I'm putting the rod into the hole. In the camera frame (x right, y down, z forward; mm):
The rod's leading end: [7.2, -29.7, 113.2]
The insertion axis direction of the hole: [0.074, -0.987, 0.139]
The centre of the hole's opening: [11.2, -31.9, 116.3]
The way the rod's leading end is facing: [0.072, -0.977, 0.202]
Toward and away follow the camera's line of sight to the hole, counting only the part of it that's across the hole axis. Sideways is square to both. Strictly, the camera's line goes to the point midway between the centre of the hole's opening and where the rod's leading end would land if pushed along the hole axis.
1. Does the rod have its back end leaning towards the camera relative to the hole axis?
yes
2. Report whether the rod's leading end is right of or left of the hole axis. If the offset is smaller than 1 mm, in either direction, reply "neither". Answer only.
left
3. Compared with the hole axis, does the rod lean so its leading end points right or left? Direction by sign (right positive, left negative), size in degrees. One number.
0
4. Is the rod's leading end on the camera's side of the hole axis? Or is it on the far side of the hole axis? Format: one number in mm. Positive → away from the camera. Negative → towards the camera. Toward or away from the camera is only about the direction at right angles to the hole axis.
-2.9
